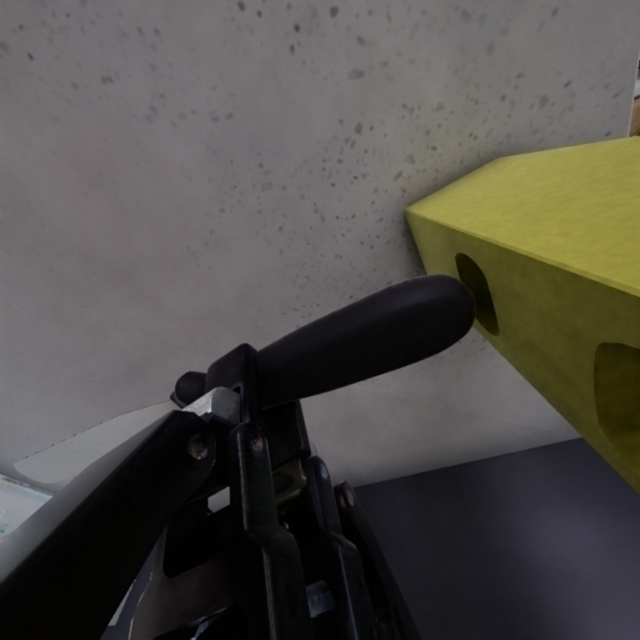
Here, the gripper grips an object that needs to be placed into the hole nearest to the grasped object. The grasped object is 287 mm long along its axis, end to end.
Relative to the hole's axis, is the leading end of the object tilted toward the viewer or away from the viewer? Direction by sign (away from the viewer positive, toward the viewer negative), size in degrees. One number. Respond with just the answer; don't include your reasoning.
-1
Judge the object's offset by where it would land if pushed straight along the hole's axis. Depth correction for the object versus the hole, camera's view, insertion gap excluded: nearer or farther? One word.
farther
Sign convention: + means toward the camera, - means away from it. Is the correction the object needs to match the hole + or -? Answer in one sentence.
The correction is -.
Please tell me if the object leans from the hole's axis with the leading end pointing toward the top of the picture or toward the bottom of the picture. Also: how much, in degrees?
Down, 1 degree
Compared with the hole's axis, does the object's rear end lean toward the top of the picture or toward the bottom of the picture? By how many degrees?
Up, 1 degree
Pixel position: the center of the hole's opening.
[476, 294]
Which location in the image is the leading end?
[472, 296]
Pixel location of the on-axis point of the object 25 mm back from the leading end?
[400, 324]
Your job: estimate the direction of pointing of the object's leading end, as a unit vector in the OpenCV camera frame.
[0.88, -0.39, -0.29]
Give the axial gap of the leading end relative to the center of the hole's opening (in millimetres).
1.9 mm
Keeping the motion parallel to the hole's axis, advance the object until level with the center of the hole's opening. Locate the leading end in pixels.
[478, 293]
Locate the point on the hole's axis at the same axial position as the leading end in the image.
[470, 297]
